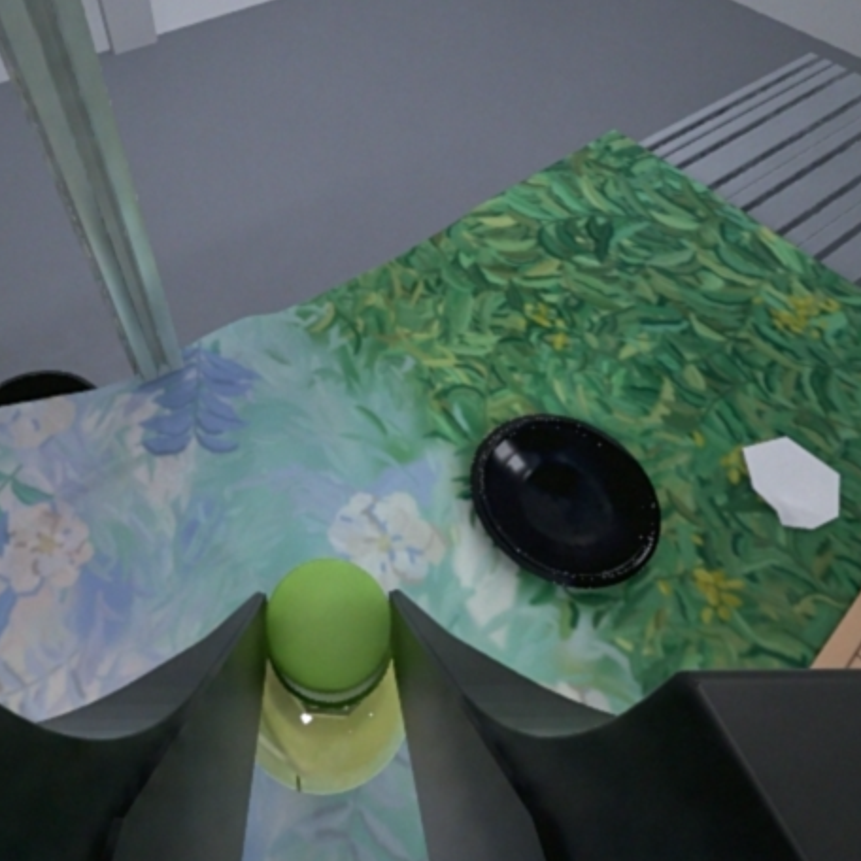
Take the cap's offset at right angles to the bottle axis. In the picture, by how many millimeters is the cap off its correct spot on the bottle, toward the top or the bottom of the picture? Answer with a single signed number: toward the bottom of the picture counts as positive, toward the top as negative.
-4.9 mm

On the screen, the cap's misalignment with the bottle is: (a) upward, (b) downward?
(a) upward

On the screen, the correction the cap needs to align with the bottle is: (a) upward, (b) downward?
(b) downward

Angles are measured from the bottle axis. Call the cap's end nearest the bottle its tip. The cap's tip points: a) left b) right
b
